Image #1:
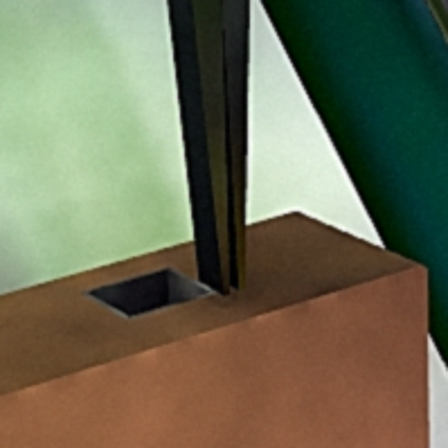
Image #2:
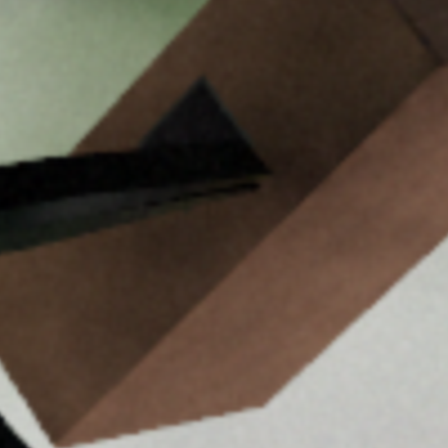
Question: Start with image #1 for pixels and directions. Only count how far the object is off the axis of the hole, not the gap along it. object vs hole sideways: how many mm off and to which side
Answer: 8.0 mm, right
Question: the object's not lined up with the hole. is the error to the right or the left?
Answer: to the right
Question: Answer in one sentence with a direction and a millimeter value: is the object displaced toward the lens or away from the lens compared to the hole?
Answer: It is displaced 3.5 mm toward the lens.
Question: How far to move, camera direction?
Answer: 3.5 mm away from the camera.
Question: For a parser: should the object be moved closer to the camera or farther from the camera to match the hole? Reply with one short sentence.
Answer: It should be moved farther from the camera.
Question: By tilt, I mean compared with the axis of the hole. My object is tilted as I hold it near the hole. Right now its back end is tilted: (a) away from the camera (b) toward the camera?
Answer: b
